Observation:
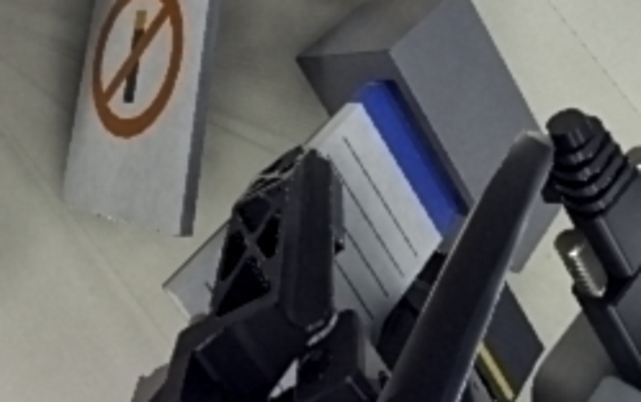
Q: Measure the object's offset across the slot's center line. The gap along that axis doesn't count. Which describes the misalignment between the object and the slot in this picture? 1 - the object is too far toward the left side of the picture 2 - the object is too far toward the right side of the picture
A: 1
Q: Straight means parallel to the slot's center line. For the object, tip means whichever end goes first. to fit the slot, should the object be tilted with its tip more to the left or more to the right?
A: right
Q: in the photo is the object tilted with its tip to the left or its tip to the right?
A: left
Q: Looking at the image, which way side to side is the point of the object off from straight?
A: Left
